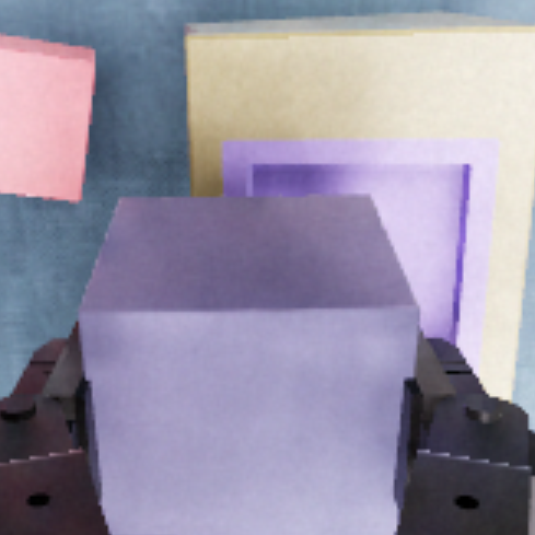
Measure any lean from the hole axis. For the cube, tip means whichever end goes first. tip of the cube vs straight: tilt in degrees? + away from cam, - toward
-6°
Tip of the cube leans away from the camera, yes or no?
No
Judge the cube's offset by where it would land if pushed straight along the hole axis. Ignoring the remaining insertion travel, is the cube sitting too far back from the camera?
Yes.
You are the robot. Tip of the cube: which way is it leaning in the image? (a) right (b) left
b
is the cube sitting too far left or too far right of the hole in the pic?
too far left
